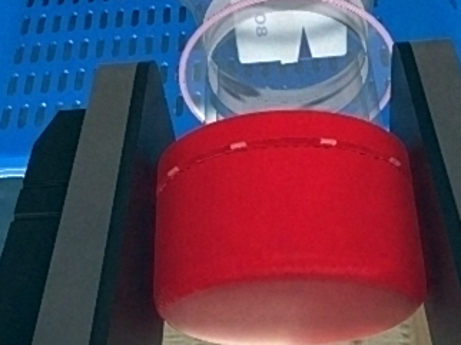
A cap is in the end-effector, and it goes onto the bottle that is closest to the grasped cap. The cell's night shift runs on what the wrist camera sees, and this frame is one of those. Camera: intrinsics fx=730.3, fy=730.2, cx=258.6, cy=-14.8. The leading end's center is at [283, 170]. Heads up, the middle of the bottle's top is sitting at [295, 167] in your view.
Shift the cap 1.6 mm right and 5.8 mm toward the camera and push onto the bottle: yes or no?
No. That move goes the wrong way. Tilt the cap's rear end 13 deg toward the camera, pivoting on its leading end. Move the cap 1.6 mm right and 5.8 mm away from the camera. Then slide it straight on.

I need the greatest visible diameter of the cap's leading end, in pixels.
250 px

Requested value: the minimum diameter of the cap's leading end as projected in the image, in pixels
109 px

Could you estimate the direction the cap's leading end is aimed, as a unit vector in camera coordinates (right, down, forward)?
[-0.03, -0.78, 0.63]

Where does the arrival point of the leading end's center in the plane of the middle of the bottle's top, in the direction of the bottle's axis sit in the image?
[281, 140]

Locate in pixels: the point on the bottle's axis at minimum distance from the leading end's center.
[298, 198]
